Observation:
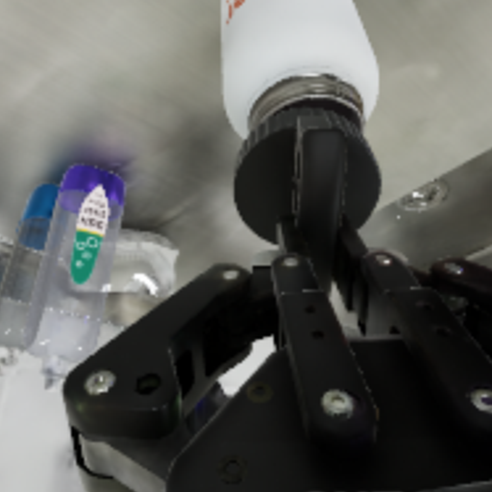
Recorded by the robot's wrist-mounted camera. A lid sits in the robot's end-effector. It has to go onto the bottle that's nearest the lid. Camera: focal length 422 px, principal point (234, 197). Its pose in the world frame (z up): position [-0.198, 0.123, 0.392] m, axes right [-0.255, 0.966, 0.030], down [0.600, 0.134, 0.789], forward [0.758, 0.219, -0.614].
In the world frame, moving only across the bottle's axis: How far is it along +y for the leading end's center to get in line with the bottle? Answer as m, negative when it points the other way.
+0.0055
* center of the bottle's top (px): (308, 140)
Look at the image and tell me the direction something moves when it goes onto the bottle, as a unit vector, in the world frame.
[0.00, 0.00, -1.00]
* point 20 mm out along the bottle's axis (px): (314, 167)
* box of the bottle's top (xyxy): [252, 95, 364, 175]
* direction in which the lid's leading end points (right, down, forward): [0.05, -0.53, 0.85]
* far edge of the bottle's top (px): (314, 175)
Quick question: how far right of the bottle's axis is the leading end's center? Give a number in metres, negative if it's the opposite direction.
-0.0061
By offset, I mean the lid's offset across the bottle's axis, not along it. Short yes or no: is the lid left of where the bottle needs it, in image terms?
Yes
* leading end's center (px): (302, 172)
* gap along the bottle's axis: 0.0216 m
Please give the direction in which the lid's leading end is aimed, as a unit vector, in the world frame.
[0.31, 0.16, -0.94]
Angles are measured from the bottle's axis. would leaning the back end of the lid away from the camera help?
yes
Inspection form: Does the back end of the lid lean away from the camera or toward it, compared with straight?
The back end leans 21° toward the camera.
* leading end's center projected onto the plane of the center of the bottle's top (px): (297, 141)
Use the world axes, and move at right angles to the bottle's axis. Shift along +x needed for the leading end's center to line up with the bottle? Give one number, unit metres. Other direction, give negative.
-0.0026
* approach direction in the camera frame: [-0.03, -0.79, 0.61]
